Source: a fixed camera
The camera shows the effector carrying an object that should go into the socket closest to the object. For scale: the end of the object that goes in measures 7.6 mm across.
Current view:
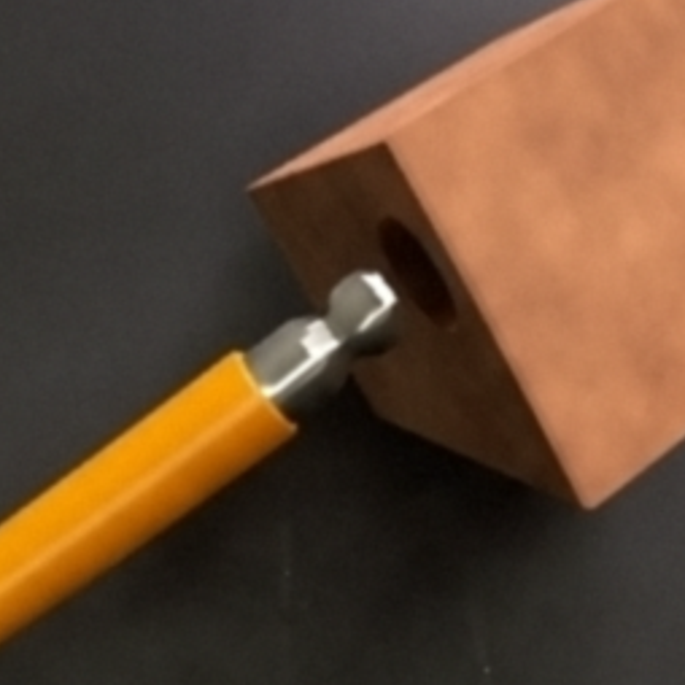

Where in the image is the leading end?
(394, 293)
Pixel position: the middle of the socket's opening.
(416, 273)
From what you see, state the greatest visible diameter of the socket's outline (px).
136
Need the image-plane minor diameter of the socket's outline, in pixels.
39
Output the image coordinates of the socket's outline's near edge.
(434, 262)
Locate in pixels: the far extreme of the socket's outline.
(400, 283)
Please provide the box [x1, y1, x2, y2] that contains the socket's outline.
[377, 214, 457, 331]
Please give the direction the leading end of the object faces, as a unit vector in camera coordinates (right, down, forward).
[0.79, -0.61, -0.09]
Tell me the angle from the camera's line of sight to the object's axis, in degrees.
89
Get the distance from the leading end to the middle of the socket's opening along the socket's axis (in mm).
3.3
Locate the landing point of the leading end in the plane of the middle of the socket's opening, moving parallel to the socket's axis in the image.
(430, 269)
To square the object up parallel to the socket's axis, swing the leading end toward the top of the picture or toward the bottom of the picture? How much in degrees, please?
5 degrees down
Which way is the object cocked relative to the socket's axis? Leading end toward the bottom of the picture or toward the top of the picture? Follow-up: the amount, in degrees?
5 degrees up
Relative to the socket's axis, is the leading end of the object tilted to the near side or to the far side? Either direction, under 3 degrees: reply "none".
Near side
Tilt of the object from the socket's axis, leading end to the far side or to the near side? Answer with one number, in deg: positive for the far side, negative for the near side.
-14
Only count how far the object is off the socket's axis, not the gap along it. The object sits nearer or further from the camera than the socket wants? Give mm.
Nearer, 3.6 mm.
